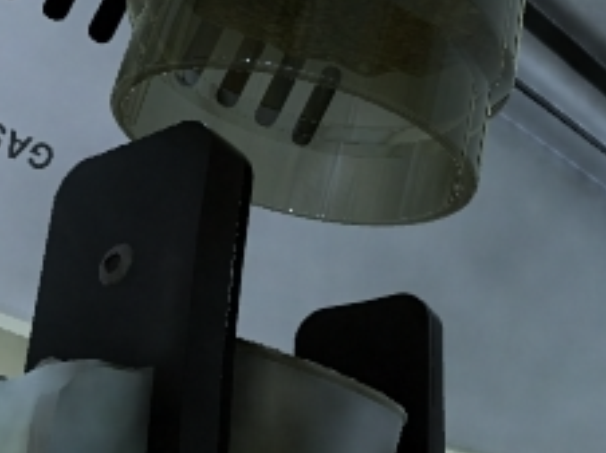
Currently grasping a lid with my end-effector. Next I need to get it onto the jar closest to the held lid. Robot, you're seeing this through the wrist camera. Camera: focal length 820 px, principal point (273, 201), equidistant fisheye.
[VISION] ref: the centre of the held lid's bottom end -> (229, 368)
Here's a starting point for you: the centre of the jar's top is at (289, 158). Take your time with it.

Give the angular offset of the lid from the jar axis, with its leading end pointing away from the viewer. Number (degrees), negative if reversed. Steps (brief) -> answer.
If it were straight, the lid would be seen about 84° from end-on
It's seen about 82° from end-on
Its tail end leans 84 - 82 = 2° toward the viewer, so its leading end points away from the viewer
So: 2

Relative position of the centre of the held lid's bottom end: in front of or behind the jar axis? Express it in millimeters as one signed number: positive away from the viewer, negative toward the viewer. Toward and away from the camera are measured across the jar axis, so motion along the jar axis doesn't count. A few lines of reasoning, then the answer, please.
Leading end at (229, 368), jar at (289, 158)
Gap along the axis ≈ 21.1 mm
Pushed straight on, it lands at (270, 211)
Its miss has a component of 55.9 px away from the viewer
Scale that way ≈ 2.73 px/mm
Offset = 55.9 / 2.73 = 20.5 mm
So: 20.5

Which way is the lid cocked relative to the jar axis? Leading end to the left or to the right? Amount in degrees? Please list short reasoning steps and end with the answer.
Leading end at (229, 368)
10 mm back along its center line: (205, 445)
If it were straight, that would be at (209, 446)
The difference has a component of 3.9 px to the left
At about 8.19 px/mm, that's 3.9 / 8.19 = 0.5 mm
Its tail end leans asin(0.5 / 10) = 3° that way, so its leading end points to the right
So: right, 3°
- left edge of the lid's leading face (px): (56, 312)
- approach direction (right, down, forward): [0.24, -0.92, 0.31]
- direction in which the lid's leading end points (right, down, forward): [0.28, -0.89, 0.35]
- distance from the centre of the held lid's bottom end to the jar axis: 20.5 mm
